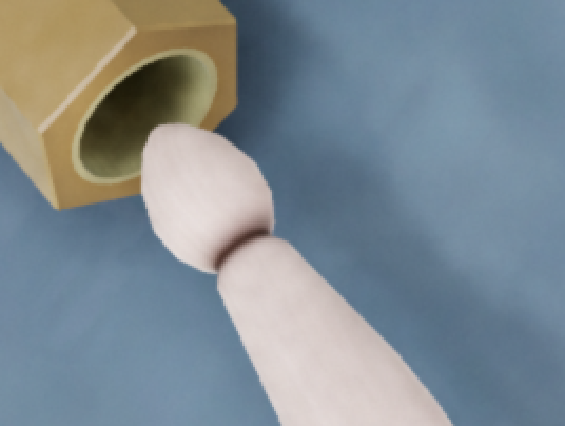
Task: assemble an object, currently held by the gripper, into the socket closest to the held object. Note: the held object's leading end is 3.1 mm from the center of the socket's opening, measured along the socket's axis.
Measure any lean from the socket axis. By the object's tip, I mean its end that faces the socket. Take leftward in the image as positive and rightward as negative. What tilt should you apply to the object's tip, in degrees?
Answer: 5°
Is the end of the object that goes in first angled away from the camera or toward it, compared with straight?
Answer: away
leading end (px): [157, 130]
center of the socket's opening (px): [146, 118]
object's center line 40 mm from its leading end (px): [347, 395]
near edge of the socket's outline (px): [116, 84]
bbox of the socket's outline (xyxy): [79, 54, 210, 178]
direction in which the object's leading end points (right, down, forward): [-0.55, -0.77, 0.33]
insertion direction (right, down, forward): [-0.63, -0.73, 0.26]
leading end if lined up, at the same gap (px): [161, 136]
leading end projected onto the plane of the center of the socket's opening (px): [142, 112]
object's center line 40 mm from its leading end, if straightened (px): [377, 382]
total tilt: 6°
